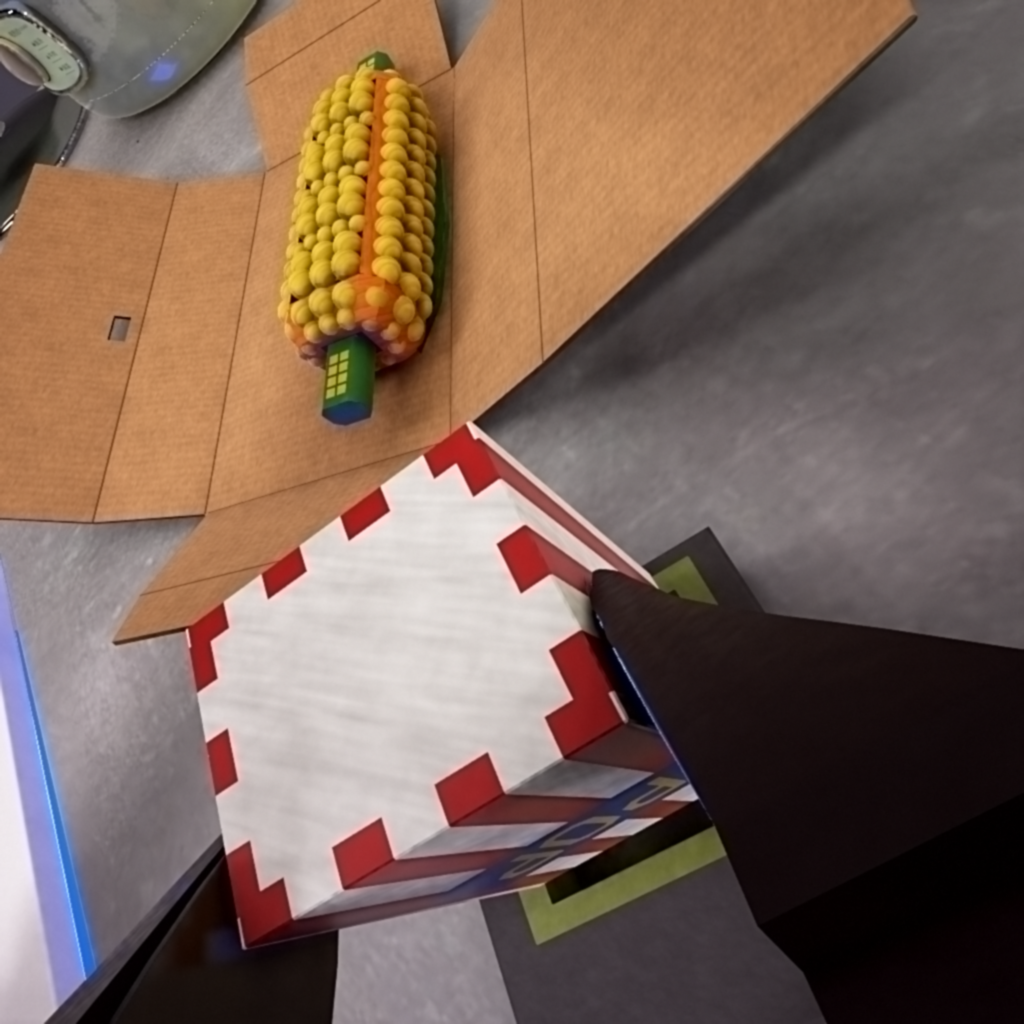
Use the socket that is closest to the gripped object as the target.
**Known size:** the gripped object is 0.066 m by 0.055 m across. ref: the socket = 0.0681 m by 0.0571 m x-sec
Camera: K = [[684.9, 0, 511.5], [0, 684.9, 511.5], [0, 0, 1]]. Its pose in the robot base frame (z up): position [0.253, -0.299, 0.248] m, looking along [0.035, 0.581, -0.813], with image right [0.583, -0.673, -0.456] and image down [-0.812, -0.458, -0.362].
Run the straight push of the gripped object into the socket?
Not yet. Twist the gripped object 2° clockwise, as seen from its rear end. Move the gripped object 3 mm down in the image and 4 mm towards the camera. Then slide it straight in.

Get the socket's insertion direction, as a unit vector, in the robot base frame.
[0.00, 0.00, -1.00]

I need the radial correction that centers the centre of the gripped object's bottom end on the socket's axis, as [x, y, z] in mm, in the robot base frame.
[-1.0, -4.7, 0.0]

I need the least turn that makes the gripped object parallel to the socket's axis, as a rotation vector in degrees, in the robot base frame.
[-2, 0, 0]
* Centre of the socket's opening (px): (616, 740)
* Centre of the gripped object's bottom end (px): (596, 723)
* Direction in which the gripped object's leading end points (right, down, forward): [0.44, 0.34, 0.83]
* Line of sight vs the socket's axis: 20°
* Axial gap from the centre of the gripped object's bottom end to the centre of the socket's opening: 7 mm
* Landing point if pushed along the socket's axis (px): (605, 726)
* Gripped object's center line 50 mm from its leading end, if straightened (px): (510, 696)
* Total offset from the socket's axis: 5 mm
